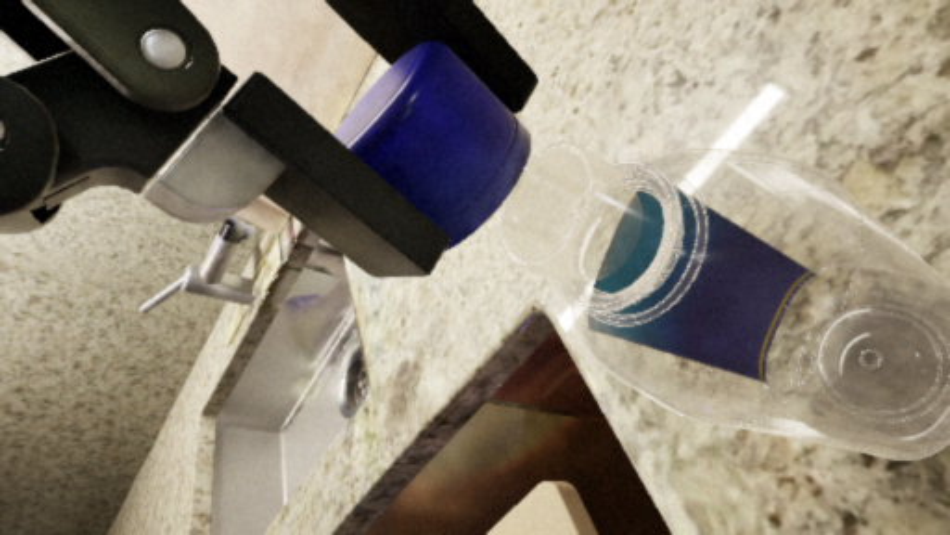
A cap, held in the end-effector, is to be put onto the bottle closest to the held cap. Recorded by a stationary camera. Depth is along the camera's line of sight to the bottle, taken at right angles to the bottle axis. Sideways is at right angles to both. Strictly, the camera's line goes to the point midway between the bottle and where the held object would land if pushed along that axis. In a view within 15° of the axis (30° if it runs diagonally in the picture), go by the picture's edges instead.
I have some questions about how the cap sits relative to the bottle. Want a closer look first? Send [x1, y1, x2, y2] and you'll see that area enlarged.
[320, 30, 750, 460]
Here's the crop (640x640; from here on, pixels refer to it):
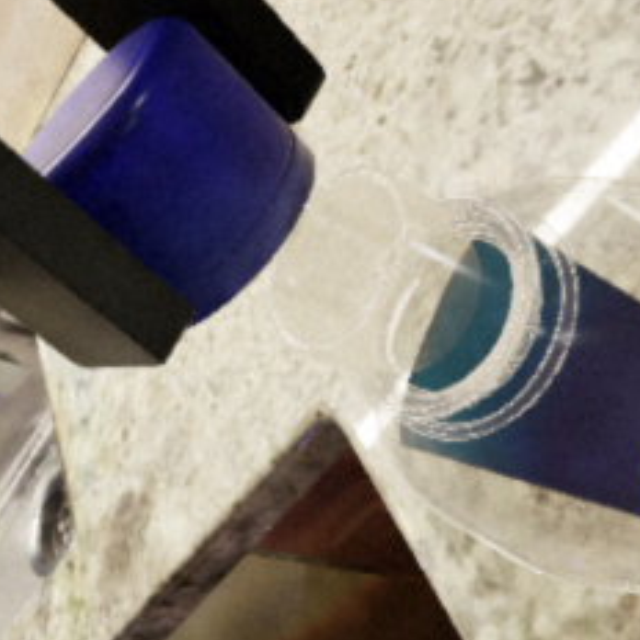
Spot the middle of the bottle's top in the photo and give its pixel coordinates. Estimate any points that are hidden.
(333, 260)
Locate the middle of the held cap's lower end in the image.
(221, 238)
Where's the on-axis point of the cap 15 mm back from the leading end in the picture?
(133, 156)
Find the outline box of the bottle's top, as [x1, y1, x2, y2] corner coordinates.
[267, 167, 410, 353]
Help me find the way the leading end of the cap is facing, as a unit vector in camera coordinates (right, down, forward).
[0.68, 0.56, 0.47]
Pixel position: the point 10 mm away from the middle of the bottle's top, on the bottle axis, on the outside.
(274, 232)
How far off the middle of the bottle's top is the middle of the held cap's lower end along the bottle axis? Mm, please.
12.7 mm
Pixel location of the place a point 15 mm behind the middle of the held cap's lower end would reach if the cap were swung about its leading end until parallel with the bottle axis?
(118, 192)
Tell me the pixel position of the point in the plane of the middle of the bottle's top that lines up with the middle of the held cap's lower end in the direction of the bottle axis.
(296, 271)
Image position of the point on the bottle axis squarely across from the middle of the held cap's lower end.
(257, 224)
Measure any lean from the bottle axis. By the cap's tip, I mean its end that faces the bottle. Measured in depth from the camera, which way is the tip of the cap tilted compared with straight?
Toward the camera
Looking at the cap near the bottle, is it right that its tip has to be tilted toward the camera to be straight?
No
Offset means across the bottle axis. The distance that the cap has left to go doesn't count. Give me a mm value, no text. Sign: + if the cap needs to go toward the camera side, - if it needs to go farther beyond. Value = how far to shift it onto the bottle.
6.2
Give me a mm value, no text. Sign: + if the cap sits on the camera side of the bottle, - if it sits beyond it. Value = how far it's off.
-6.2
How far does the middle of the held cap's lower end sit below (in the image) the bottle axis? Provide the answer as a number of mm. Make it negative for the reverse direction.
+3.3
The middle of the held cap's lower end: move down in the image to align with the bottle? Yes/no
No
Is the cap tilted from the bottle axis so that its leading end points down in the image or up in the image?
Down
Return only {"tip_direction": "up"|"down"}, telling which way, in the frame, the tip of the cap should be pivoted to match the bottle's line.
{"tip_direction": "up"}
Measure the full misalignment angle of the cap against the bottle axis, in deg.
19
